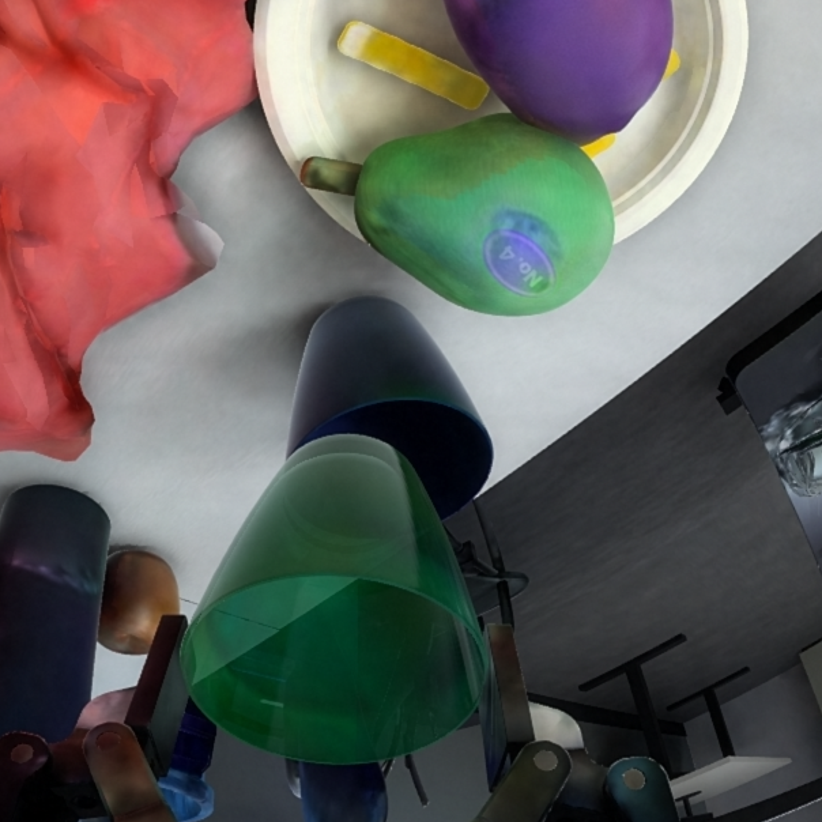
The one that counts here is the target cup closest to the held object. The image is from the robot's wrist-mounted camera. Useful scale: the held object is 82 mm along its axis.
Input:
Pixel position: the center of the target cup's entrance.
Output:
[390, 475]

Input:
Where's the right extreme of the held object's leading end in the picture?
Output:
[421, 487]

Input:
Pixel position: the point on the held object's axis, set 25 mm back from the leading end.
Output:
[346, 542]

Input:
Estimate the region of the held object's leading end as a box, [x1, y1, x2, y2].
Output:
[275, 432, 420, 551]

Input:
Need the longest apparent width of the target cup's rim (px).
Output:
204

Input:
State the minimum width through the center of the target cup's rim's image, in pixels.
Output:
131

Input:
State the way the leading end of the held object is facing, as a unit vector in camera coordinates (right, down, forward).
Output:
[0.06, -0.54, 0.84]

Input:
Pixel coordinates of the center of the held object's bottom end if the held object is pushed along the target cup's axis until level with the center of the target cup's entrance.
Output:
[344, 469]

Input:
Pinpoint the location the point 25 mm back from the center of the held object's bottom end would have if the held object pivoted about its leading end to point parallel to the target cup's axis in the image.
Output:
[355, 555]

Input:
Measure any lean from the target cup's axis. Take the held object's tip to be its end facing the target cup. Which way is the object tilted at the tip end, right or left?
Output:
Right

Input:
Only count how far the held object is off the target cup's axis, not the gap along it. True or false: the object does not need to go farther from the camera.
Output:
False

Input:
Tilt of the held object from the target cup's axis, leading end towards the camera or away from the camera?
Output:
away

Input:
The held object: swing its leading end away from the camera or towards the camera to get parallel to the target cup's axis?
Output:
towards
